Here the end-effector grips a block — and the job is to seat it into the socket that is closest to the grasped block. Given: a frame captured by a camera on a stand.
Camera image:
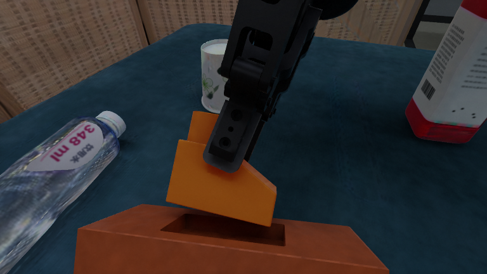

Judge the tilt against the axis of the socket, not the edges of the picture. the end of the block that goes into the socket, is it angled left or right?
left

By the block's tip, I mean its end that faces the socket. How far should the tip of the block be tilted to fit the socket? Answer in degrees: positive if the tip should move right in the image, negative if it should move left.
+8°

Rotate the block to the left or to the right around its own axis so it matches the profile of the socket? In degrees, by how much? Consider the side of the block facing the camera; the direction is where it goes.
Left, 1 degree

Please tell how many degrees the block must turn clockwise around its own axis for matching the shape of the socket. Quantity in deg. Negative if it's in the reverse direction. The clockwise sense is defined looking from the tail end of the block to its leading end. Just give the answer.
1

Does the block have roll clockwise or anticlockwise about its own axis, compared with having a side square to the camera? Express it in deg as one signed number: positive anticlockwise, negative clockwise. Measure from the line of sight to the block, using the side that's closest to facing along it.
-10

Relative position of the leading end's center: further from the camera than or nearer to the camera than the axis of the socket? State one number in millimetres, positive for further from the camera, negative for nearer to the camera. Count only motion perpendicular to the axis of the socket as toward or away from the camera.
15
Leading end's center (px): (222, 207)
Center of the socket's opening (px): (227, 227)
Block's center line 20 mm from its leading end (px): (228, 177)
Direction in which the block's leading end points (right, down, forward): [-0.19, 0.98, -0.05]
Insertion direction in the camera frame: [-0.06, 1.00, -0.05]
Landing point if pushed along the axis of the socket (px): (221, 219)
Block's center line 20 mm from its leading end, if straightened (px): (224, 176)
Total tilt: 8 degrees
